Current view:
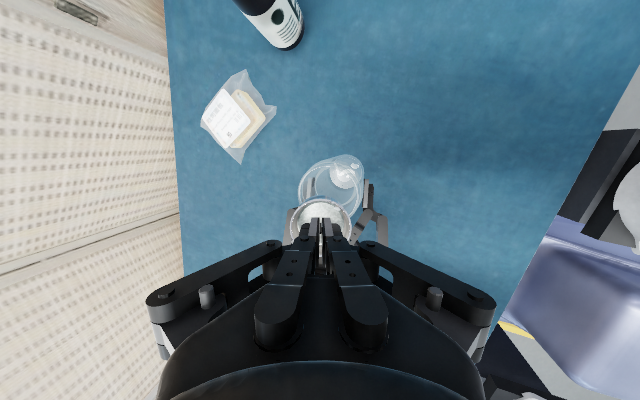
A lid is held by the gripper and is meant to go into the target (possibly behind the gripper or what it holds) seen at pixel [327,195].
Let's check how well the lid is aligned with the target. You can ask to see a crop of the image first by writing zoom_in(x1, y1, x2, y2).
zoom_in(240, 110, 400, 270)
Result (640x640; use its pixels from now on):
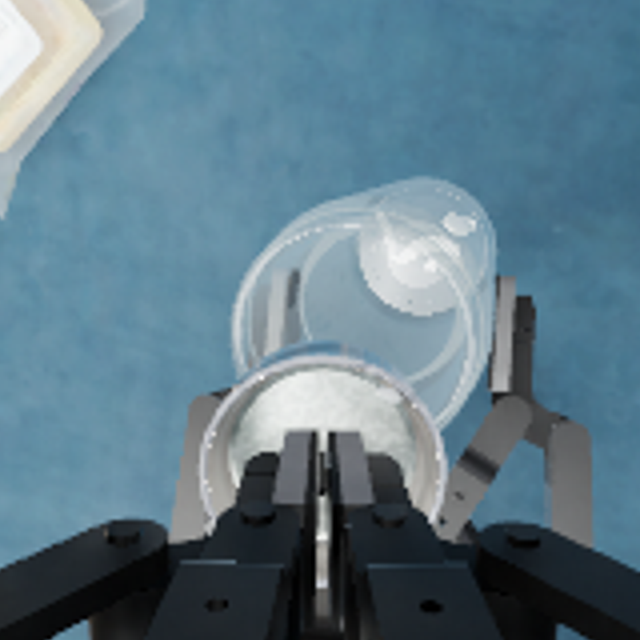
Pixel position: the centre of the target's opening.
[350, 343]
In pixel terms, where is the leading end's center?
[323, 439]
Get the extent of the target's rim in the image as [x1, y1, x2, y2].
[243, 230, 464, 447]
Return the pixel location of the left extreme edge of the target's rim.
[243, 337]
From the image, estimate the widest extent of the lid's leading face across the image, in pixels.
205
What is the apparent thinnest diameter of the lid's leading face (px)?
192
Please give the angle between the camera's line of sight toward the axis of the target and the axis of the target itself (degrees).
17
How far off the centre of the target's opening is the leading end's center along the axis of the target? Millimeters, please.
Can't tell exactly at this size: about 2 to 22 mm. A closer look would help.
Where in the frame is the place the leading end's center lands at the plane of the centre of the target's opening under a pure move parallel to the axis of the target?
[336, 417]
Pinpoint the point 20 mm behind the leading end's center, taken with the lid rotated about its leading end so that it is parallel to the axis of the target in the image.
[302, 473]
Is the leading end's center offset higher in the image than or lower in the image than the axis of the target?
lower
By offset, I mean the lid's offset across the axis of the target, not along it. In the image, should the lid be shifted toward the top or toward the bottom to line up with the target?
Toward the top
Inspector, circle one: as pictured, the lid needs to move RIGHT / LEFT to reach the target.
Right
